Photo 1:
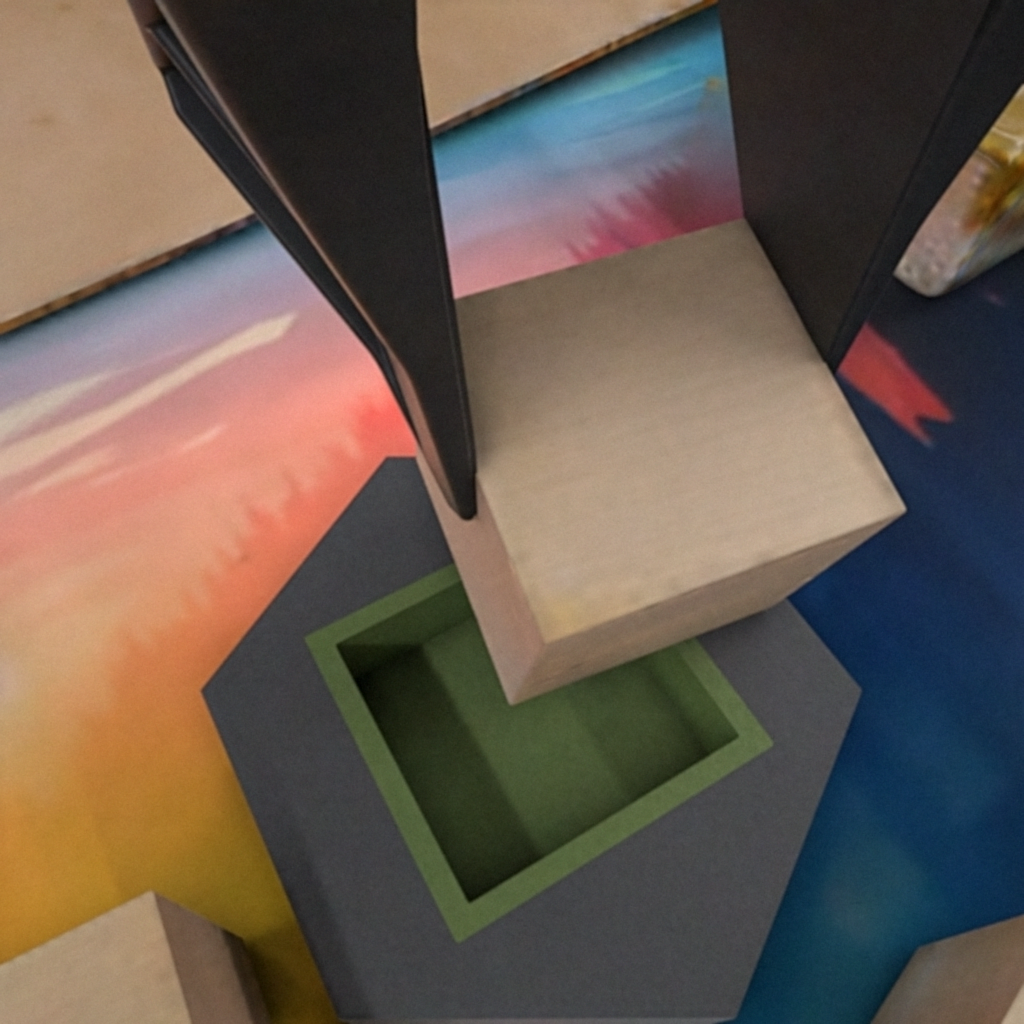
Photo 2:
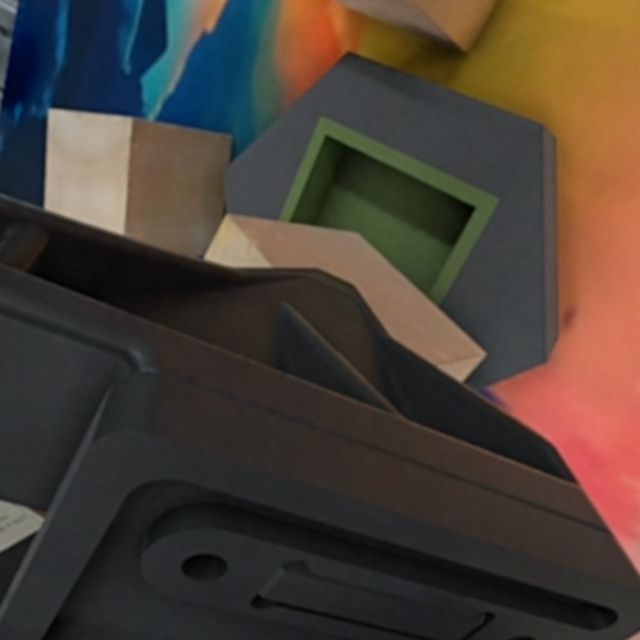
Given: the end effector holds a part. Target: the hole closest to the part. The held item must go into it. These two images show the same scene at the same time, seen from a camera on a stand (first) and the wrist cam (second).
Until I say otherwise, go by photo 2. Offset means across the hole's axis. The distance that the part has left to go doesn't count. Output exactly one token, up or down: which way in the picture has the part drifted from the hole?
down
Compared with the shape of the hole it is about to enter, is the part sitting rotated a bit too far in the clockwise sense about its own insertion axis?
Yes
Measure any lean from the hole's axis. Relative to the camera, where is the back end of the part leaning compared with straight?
Away from the camera
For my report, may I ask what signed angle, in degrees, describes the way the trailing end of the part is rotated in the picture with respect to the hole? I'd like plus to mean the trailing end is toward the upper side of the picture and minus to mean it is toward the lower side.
+10°
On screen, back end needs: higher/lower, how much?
Lower, 10°
